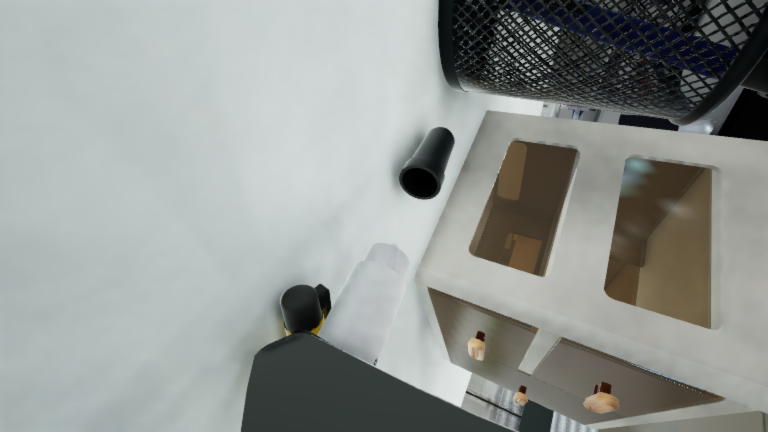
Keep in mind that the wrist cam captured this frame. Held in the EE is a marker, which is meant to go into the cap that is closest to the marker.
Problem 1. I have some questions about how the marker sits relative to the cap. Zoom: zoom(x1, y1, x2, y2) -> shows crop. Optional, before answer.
zoom(270, 150, 530, 410)
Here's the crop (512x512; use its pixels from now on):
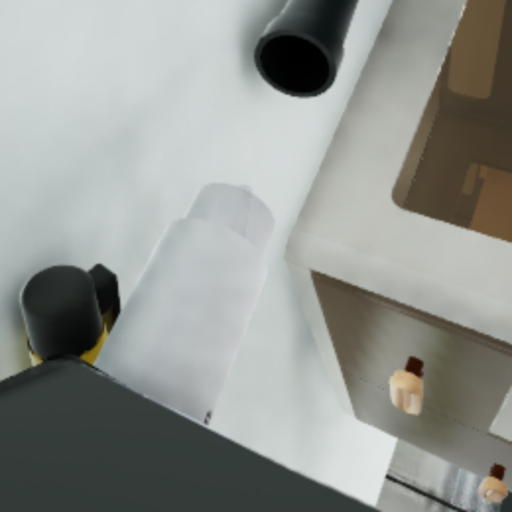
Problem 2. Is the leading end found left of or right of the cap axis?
right
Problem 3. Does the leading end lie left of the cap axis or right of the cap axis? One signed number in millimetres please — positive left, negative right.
-2
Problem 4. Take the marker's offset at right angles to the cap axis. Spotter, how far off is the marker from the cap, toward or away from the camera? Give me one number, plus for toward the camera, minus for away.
+4 mm
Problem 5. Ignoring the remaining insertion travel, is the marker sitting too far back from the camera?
No.
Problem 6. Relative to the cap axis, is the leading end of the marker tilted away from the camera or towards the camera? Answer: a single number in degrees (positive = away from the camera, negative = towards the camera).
0
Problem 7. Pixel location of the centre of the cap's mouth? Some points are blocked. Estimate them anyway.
(294, 65)
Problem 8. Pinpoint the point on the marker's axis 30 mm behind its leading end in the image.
(164, 367)
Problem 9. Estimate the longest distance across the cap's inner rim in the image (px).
72 px
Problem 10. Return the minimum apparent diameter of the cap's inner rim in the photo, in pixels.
54 px
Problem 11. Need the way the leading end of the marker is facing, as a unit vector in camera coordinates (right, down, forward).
[0.36, -0.68, 0.64]
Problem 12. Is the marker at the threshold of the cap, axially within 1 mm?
no
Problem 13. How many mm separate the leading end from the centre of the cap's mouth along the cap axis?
34 mm
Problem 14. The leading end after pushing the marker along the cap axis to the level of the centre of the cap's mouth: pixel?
(309, 53)
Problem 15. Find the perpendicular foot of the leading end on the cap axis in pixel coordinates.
(230, 197)
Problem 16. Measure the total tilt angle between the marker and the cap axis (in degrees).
1 deg
